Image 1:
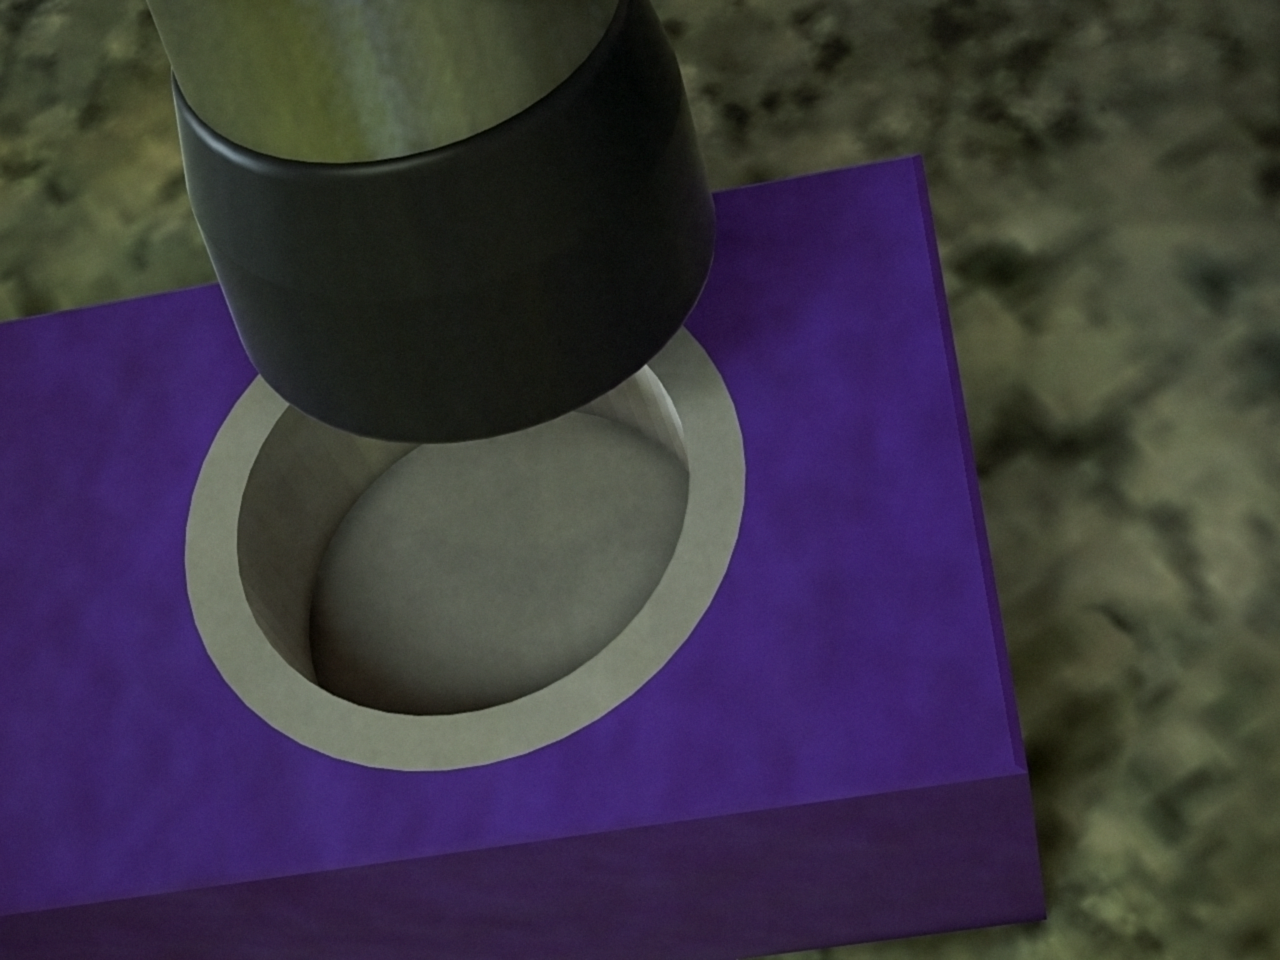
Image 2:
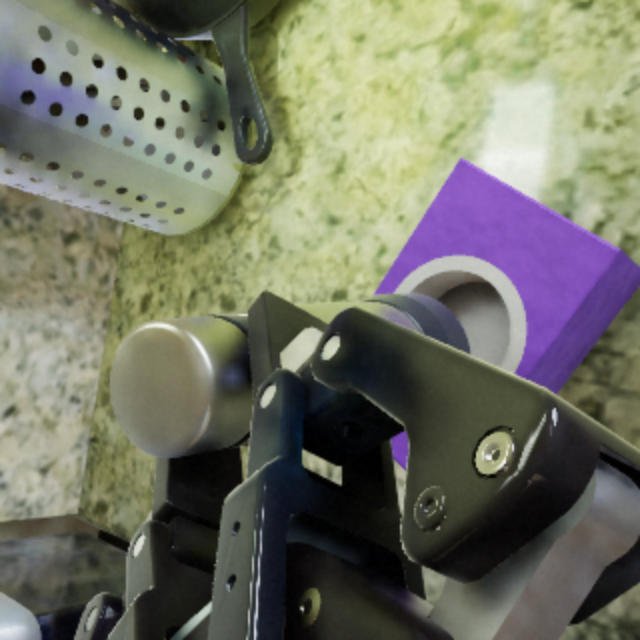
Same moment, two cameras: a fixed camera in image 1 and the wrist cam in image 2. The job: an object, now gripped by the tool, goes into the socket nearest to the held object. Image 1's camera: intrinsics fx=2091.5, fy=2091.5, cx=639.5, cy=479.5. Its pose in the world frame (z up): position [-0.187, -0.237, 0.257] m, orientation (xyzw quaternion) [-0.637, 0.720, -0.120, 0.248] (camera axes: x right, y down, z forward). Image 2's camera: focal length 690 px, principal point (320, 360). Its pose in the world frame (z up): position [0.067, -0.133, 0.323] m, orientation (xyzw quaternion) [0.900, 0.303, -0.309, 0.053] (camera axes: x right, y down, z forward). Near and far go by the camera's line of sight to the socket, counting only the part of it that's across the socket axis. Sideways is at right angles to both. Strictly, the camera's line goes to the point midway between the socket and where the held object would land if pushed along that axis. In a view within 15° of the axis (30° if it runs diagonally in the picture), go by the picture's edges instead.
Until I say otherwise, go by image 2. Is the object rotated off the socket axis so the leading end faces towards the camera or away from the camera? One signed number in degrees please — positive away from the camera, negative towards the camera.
8
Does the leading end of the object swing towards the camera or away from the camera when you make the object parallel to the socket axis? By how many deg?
8° towards
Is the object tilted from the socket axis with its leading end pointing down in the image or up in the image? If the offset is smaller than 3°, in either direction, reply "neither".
up
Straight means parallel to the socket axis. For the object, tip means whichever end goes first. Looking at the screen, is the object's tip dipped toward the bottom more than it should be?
No
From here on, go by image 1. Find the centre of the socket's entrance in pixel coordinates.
(459, 498)
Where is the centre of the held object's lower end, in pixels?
(477, 266)
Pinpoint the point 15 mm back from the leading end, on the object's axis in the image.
(444, 160)
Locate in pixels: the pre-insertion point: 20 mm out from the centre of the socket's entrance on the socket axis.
(408, 412)
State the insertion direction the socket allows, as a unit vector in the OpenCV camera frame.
[0.20, 0.49, 0.85]
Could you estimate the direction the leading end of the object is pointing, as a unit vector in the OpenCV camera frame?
[0.16, 0.63, 0.76]
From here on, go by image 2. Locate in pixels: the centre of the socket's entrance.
(448, 333)
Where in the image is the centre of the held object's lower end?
(408, 358)
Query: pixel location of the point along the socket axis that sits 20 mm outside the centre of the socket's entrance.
(427, 327)
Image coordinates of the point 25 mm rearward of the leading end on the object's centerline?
(381, 362)
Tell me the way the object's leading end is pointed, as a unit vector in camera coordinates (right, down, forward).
[0.50, -0.05, 0.86]
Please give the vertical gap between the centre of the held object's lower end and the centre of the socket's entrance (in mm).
33.6
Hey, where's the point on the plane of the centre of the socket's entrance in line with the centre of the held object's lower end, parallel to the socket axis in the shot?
(446, 366)
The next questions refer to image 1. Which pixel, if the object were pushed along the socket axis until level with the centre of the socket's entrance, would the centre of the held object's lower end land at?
(553, 427)
